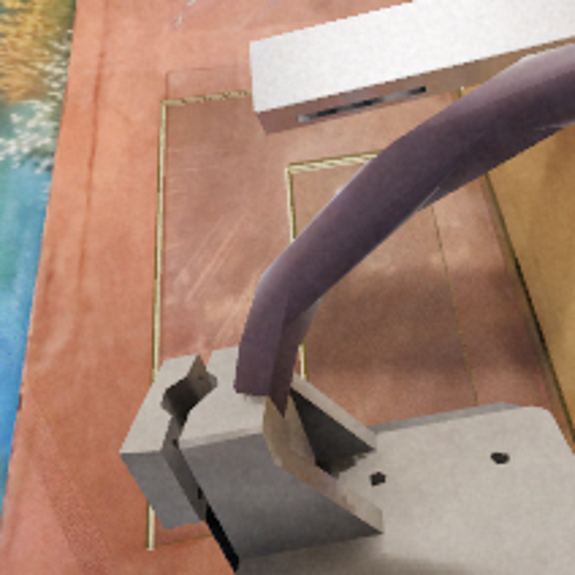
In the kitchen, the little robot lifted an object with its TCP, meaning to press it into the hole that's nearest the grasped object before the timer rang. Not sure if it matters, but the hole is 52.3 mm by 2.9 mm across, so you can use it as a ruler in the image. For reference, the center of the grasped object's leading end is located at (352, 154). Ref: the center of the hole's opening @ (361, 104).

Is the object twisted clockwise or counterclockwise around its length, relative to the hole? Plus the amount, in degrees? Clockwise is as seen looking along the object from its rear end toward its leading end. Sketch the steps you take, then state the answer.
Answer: Across its leading end, its midline runs from (287, 165) to (417, 143)
Matched to the hole, that would run from (289, 168) to (417, 140)
So it's rolled about 4° clockwise
Answer: clockwise, 4°
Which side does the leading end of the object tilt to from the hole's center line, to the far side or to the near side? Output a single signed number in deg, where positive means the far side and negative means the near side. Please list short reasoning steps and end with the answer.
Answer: Leading end at (352, 154)
50 mm back along its center line: (370, 270)
If it were straight, that would be at (371, 267)
The difference has a component of 2.4 px to the far side
At about 1.43 px/mm, that's 2.4 / 1.43 = 1.7 mm
Its rear end leans asin(1.7 / 50) = 2° that way, so its leading end points to the near side
Answer: -2
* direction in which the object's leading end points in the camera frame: [-0.15, -0.92, 0.37]
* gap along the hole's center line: 22.4 mm
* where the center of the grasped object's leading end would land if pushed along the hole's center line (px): (345, 111)
